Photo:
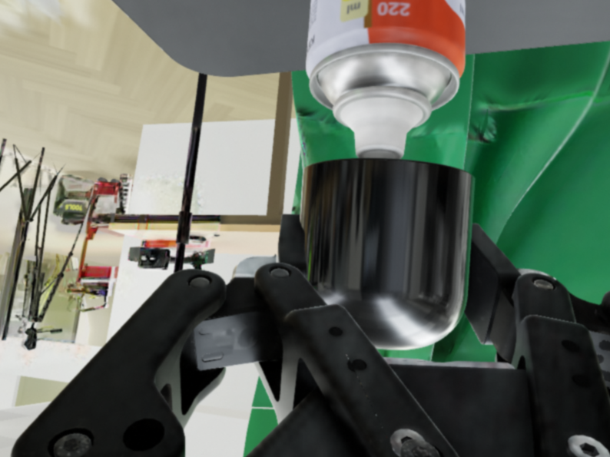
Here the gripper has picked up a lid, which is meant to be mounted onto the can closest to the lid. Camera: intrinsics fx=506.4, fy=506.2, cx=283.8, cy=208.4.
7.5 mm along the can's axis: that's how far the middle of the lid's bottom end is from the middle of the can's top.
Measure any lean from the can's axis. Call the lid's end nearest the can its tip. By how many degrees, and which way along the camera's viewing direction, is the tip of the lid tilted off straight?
6° toward the camera

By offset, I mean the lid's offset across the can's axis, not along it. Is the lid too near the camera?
Yes
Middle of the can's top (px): (379,156)
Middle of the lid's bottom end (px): (386,176)
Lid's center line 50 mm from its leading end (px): (375,335)
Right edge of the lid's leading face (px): (473,181)
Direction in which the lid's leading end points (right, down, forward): [0.09, -0.99, 0.11]
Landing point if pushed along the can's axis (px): (386,154)
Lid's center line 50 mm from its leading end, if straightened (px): (380,337)
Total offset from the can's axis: 3 mm
